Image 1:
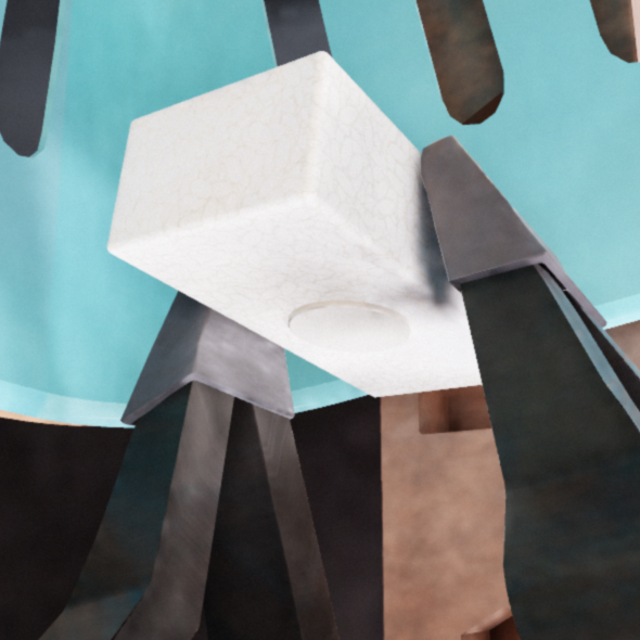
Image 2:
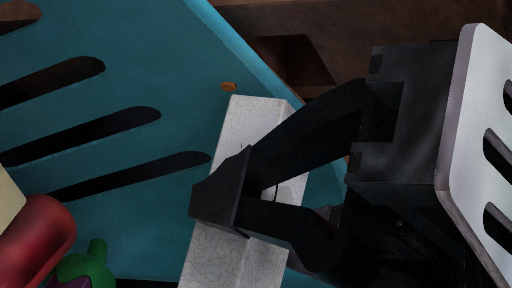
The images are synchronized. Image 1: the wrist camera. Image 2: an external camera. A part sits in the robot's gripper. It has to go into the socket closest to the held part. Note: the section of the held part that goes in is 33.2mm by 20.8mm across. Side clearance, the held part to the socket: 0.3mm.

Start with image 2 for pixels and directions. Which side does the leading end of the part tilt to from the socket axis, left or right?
Right

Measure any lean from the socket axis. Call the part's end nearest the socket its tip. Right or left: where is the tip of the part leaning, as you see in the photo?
right

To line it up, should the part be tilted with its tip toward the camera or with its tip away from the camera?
Tilt it 9° with its tip away from the camera.

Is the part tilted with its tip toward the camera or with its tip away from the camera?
It's tilted 9° with its tip toward the camera.

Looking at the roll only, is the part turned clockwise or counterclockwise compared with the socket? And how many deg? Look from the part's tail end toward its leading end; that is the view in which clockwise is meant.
Clockwise, 2°

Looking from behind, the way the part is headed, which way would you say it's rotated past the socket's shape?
Clockwise.

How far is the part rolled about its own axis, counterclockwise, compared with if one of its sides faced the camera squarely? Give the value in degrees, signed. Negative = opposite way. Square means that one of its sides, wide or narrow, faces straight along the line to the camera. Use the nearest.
26

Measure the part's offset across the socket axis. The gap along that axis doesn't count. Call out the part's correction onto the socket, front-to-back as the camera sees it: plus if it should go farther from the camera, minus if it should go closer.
-3.0 mm

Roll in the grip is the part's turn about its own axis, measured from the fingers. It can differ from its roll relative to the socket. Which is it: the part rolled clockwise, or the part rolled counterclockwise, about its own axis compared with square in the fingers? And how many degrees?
Clockwise, 12°
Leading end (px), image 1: [452, 337]
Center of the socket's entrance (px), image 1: [493, 377]
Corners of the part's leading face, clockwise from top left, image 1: [379, 300], [535, 272], [535, 379], [373, 398]
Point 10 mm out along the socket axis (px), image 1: [478, 366]
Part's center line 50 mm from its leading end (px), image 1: [295, 218]
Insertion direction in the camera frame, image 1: [0.41, 0.24, 0.88]
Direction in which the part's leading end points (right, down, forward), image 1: [0.51, 0.33, 0.79]
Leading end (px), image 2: [276, 114]
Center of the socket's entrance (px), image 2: [294, 61]
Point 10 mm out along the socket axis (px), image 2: [289, 86]
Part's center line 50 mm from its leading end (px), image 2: [239, 253]
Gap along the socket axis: 0.0204 m
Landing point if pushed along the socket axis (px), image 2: [286, 64]
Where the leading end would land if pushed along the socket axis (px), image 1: [485, 361]
